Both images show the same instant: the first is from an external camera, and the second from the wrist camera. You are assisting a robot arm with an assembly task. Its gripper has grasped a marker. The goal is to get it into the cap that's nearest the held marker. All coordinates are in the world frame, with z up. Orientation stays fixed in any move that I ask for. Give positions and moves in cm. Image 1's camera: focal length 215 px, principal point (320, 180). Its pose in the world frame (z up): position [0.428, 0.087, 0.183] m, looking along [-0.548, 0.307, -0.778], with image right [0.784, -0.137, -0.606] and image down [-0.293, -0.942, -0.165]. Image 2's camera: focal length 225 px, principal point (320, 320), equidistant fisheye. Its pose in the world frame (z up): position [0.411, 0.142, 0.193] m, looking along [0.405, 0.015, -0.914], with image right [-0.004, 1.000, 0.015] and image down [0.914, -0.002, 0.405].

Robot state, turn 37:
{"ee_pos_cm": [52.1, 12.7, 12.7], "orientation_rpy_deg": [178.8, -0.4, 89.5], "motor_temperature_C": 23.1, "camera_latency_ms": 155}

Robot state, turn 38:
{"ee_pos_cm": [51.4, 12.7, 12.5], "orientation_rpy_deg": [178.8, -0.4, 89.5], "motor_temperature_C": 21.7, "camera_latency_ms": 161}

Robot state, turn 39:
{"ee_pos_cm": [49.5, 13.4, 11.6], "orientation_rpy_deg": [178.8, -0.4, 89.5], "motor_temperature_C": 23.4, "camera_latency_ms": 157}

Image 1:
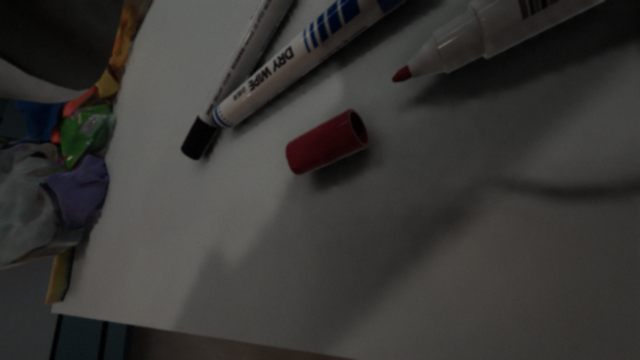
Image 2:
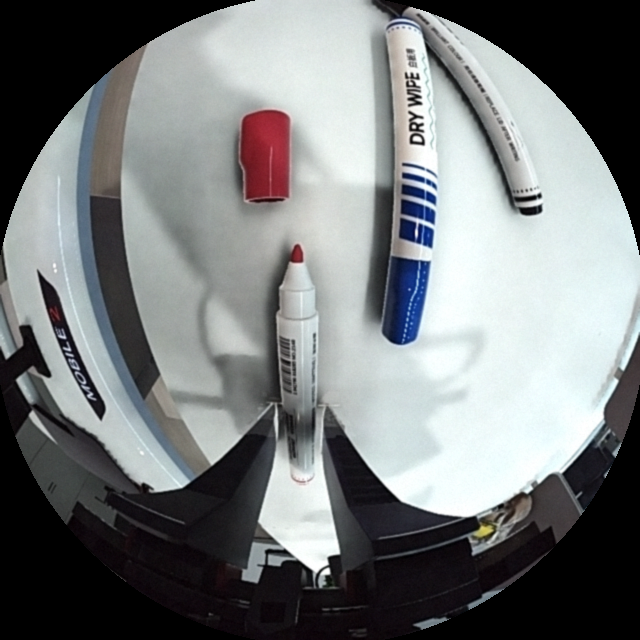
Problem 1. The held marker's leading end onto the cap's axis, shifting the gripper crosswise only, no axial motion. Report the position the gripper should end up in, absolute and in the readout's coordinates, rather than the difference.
[49.5, 12.4, 11.5]
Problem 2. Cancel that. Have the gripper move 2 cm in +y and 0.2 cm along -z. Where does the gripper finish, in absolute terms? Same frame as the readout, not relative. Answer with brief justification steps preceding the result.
Now at [49.5, 13.4, 11.6]
Move by [0.0, 2.0, -0.2]
x: 49.5 + 0.0 = 49.5
y: 13.4 + 2.0 = 15.4
z: 11.6 - 0.2 = 11.4
Answer: [49.5, 15.4, 11.4]
